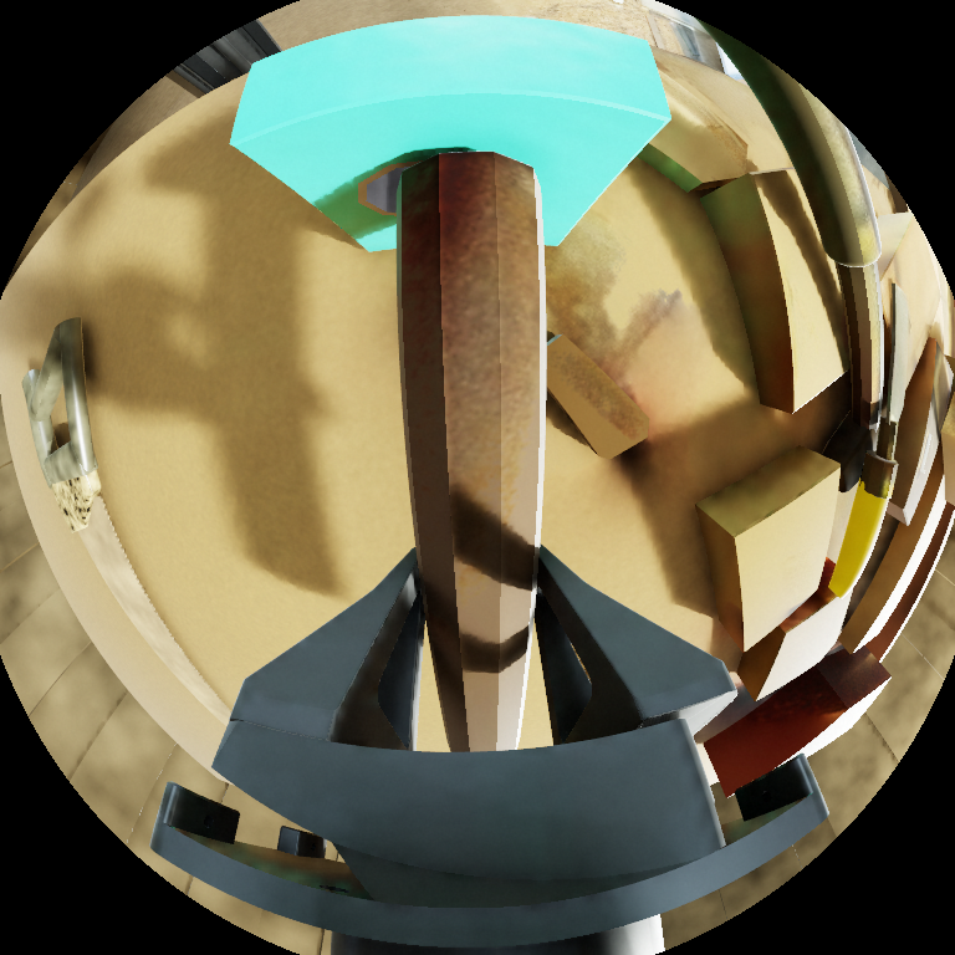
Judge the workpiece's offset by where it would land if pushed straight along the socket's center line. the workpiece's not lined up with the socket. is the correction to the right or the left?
to the left

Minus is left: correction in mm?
-10 mm

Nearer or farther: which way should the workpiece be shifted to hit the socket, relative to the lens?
Farther

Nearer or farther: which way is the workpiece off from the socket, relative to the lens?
Nearer
